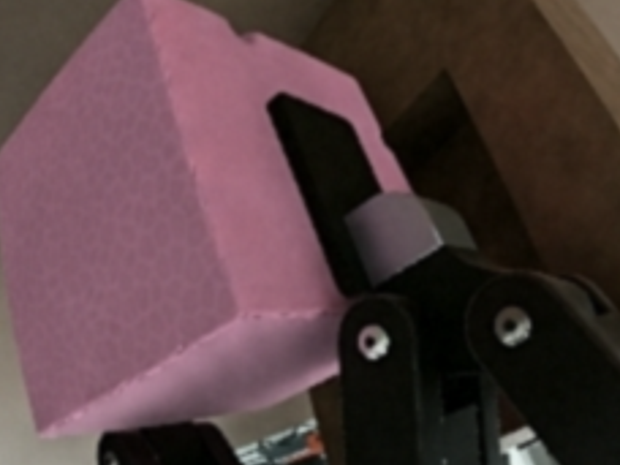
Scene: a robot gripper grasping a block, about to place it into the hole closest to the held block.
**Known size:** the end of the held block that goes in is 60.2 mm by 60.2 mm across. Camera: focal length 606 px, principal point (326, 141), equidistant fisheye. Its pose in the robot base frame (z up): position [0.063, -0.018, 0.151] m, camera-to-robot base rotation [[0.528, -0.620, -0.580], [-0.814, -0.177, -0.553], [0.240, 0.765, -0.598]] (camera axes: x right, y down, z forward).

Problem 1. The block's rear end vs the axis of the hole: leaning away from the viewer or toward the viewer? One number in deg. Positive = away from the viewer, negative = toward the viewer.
-19

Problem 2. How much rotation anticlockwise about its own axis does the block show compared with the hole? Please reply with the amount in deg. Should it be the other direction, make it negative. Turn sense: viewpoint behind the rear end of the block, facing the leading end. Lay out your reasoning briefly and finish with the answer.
Across its leading end, its midline runs from (268, 145) to (358, 364)
Matched to the hole, that would run from (267, 146) to (360, 363)
So it's rolled about 1° clockwise
Answer: -1

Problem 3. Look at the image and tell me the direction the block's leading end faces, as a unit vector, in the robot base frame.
[-0.27, -0.94, -0.20]

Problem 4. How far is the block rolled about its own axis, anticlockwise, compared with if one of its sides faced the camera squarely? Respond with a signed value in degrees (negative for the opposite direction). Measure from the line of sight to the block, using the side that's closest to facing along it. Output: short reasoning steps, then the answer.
Across its leading end, its midline runs from (268, 145) to (358, 364)
Square to the camera, that would run from (318, 124) to (302, 371)
So it's rolled about 32° anticlockwise
Answer: 32

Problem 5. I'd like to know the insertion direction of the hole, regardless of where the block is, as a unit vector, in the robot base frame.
[0.00, -1.00, 0.00]

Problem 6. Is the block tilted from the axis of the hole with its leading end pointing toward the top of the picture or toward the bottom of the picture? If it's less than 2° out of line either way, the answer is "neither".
neither

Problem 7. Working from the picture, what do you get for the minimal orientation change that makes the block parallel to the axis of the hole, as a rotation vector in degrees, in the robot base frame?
[-11, 0, 15]

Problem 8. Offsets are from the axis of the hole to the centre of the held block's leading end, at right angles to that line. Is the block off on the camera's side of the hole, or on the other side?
the other side

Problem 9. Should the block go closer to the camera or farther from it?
Closer

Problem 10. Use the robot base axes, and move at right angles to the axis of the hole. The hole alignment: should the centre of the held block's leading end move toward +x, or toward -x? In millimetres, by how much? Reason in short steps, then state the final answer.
Move toward the bottom of the picture ≈ -4.4 mm, along [-0.57, 0.00, 0.82]
Move away from the viewer ≈ -11.8 mm, along [-0.82, 0.00, -0.57]
x: -4.4 × -0.57 + -11.8 × -0.82 = 12.2 mm
Answer: +x, 12.2 mm

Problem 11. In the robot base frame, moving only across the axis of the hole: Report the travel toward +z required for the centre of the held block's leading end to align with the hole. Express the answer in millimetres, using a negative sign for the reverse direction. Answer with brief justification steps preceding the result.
Move toward the bottom of the picture ≈ -4.4 mm, along [-0.57, 0.00, 0.82]
Move away from the viewer ≈ -11.8 mm, along [-0.82, 0.00, -0.57]
z: -4.4 × 0.82 + -11.8 × -0.57 = 3.1 mm
Answer: 3.1

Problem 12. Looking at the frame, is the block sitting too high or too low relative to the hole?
Too low

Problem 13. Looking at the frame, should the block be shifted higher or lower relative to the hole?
Higher
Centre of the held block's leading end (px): (310, 248)
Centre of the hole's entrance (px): (410, 239)
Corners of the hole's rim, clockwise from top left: (445, 65), (554, 288), (371, 401), (315, 205)
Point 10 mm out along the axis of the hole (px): (378, 236)
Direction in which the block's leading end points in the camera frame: [0.58, 0.18, 0.79]
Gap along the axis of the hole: 20.6 mm
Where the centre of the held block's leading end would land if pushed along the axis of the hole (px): (377, 254)
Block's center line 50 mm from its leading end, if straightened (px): (101, 224)
